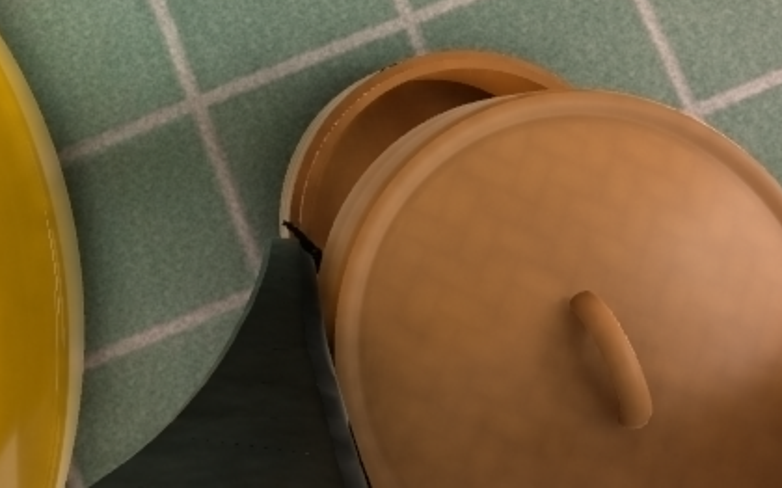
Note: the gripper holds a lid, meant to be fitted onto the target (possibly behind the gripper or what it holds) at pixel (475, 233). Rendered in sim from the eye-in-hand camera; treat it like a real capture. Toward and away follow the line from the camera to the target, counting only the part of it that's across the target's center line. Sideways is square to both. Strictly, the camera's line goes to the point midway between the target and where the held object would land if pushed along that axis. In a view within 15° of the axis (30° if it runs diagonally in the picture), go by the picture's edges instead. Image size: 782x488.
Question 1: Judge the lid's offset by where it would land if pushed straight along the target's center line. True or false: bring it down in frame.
False

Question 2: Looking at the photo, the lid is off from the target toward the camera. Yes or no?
No

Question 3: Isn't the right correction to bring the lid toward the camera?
Yes
